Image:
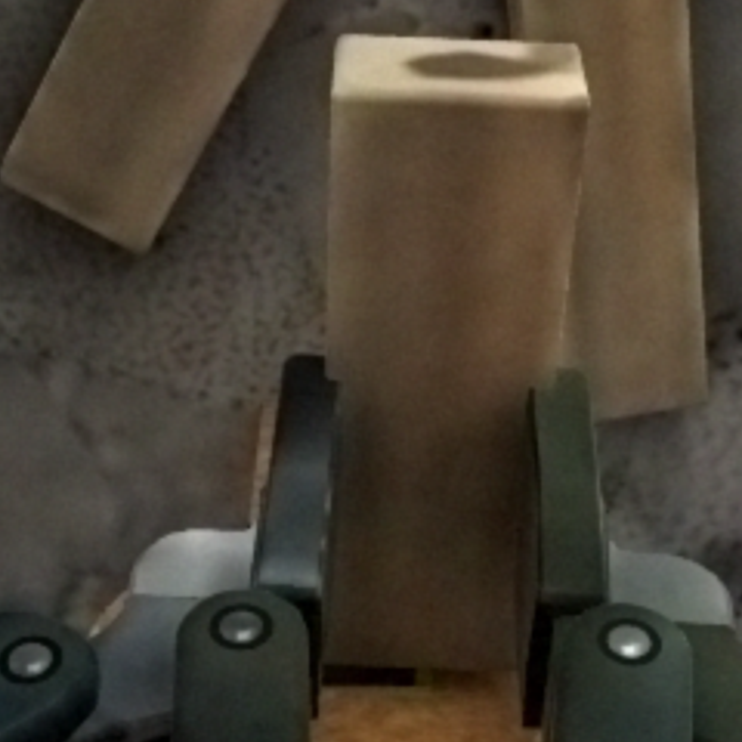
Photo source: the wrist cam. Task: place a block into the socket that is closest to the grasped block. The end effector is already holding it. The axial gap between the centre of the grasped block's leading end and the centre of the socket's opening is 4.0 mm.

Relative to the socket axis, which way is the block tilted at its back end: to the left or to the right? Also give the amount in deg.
1.2 degrees left
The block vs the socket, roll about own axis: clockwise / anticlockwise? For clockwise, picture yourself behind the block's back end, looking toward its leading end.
clockwise
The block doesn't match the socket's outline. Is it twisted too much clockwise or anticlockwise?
clockwise
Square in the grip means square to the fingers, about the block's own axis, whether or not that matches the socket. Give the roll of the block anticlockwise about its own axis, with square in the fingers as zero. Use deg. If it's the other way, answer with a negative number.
1.5
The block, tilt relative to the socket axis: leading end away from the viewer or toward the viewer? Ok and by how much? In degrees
11.0 degrees away
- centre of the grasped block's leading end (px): [418, 631]
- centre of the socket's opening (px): [328, 652]
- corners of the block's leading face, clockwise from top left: [322, 590], [512, 597], [518, 674], [318, 667]
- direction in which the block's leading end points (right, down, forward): [-0.04, 0.77, 0.64]
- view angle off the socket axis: 58.0 degrees
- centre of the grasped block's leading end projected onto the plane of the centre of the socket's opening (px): [415, 658]
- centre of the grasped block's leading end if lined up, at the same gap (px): [329, 625]
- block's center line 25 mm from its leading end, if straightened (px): [434, 454]
